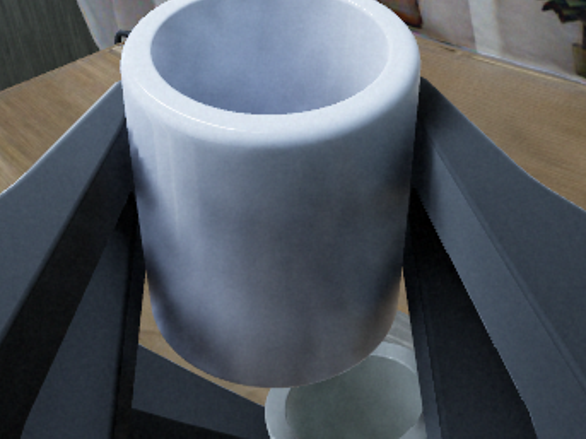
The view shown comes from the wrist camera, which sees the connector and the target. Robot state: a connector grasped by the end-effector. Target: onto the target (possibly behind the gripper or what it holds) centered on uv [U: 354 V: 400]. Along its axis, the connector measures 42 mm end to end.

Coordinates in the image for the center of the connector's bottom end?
x=274, y=296
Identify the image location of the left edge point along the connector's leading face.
x=151, y=305
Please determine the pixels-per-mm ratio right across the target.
7.1
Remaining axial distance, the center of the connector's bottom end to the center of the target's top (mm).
19.0 mm
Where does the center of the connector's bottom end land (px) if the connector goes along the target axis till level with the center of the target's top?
x=295, y=385
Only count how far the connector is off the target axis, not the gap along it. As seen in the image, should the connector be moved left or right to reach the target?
Right
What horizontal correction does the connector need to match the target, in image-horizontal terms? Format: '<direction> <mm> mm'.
right 7.8 mm
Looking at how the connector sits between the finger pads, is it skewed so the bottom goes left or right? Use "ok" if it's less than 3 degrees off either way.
ok
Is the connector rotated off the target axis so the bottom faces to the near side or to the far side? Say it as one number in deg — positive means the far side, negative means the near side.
7
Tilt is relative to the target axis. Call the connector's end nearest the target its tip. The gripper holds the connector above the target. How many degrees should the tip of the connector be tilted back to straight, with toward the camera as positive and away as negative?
+7°
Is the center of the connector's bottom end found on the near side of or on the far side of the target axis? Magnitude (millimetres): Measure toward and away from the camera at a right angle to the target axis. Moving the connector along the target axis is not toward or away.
5.5 mm to the far side
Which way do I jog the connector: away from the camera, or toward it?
toward
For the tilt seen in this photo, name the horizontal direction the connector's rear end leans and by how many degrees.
Right, 8°
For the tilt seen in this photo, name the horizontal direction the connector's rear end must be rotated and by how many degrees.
Left, 8°
